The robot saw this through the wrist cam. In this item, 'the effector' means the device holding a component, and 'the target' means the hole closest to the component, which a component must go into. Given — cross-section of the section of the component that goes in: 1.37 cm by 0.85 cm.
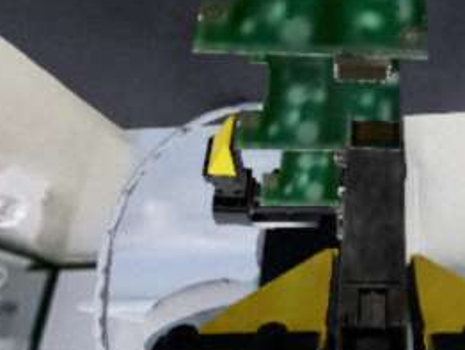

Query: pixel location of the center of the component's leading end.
(375, 117)

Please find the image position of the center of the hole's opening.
(362, 72)

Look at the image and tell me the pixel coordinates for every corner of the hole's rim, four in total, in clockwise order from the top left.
(337, 63), (388, 65), (386, 81), (337, 79)

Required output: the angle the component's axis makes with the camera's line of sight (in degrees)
61°

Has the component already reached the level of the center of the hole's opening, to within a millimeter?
no

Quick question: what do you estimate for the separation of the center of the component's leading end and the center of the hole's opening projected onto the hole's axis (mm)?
17.7 mm

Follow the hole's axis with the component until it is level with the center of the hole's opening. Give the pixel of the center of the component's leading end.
(375, 55)

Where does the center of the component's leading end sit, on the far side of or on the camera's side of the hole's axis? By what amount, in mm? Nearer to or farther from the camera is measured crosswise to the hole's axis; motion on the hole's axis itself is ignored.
camera's side, 9.9 mm

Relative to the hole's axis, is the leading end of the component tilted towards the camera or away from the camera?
away
